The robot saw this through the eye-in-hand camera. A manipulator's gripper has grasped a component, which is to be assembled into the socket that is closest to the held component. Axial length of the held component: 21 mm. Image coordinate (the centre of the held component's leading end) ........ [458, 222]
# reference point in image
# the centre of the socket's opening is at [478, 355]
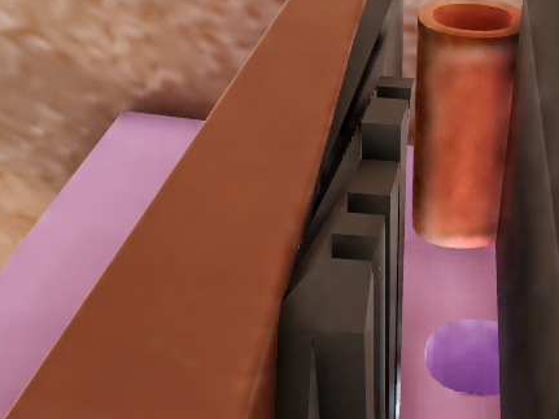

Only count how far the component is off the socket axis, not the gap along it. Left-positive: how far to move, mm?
-3 mm

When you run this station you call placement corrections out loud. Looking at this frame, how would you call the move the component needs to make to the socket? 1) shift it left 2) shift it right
2

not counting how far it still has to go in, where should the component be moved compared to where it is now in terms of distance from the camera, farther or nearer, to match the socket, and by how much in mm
nearer, 5 mm

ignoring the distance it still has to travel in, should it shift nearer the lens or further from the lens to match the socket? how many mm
nearer the lens, 5 mm

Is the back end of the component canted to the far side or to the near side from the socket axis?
far side

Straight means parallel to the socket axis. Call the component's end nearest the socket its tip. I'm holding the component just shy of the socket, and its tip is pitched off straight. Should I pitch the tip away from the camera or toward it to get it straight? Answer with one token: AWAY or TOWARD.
AWAY

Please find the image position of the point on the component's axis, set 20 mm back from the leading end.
[472, 24]

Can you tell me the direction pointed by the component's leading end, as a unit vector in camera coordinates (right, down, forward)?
[-0.03, 0.83, 0.55]

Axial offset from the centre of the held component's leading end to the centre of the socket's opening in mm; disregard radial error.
13 mm

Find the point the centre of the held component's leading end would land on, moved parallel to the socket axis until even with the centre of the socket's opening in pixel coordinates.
[450, 313]

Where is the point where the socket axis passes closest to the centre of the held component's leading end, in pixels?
[488, 264]

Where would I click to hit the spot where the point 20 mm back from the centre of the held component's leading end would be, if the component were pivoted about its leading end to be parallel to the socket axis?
[472, 34]
